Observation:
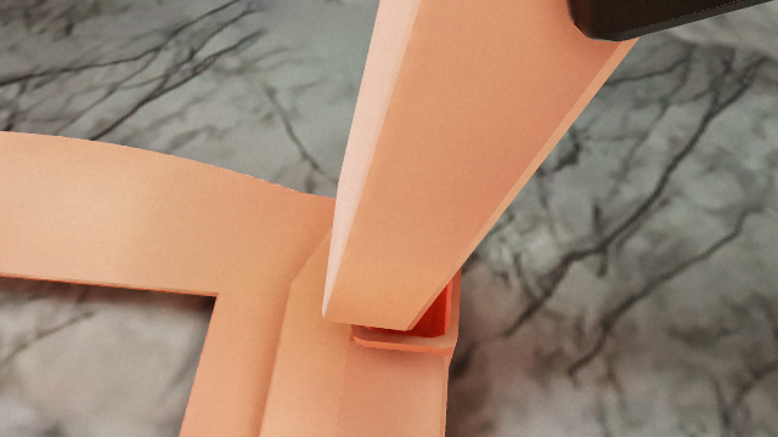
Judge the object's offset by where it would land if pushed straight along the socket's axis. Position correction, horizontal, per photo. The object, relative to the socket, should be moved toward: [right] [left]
Right
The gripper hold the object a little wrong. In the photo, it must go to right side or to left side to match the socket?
Right side
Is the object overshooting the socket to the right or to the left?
left
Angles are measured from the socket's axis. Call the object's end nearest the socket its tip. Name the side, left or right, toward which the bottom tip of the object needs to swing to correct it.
right
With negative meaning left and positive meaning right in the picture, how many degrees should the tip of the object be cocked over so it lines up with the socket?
14°
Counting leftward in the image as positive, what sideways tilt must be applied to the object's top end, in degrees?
14°
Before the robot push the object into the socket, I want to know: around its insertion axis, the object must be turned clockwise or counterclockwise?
Clockwise
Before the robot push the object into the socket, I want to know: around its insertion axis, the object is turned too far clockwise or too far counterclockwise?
Too far counterclockwise
